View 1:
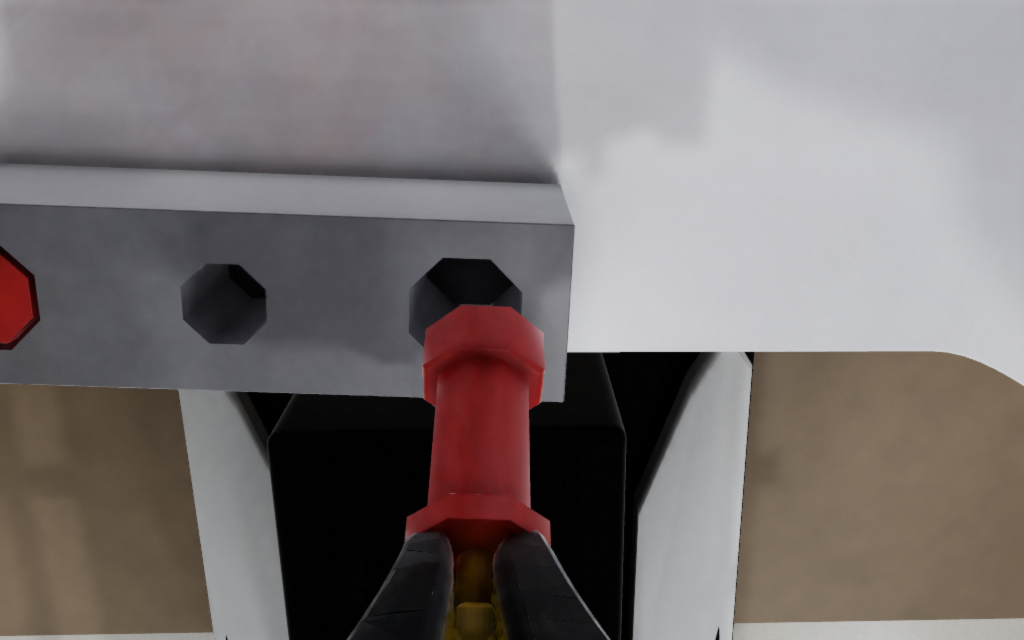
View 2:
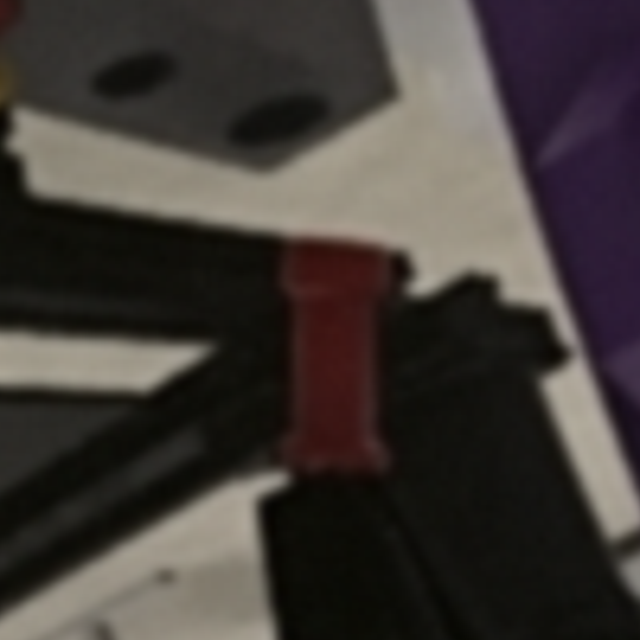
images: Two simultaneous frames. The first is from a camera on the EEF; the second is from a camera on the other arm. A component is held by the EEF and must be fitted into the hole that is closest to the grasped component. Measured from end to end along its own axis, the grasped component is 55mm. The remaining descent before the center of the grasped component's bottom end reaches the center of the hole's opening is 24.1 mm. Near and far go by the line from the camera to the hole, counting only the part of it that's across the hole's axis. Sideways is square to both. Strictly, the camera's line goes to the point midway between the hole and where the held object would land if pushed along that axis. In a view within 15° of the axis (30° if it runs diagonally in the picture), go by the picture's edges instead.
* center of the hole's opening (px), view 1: (465, 313)
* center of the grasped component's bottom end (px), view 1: (484, 343)
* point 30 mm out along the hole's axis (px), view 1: (457, 370)
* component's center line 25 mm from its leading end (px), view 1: (480, 467)
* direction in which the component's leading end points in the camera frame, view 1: [0.00, -0.70, 0.72]
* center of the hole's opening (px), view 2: (279, 121)
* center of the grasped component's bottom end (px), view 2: (337, 240)
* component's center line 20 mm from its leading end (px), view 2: (334, 352)
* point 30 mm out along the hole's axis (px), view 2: (325, 274)
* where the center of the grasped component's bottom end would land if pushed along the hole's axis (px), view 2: (301, 119)
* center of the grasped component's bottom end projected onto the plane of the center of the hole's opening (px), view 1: (487, 300)
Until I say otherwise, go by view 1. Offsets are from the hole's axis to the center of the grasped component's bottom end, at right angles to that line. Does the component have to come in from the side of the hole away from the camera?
No
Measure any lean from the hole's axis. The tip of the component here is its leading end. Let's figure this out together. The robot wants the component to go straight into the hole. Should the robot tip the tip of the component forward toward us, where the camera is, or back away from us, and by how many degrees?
Back away from us, 25.8 degrees.
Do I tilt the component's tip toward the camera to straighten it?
No.
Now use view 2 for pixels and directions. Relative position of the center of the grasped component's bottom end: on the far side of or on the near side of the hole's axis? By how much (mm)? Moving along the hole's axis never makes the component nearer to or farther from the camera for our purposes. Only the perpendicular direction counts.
far side, 2.3 mm
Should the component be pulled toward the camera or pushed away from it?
pulled
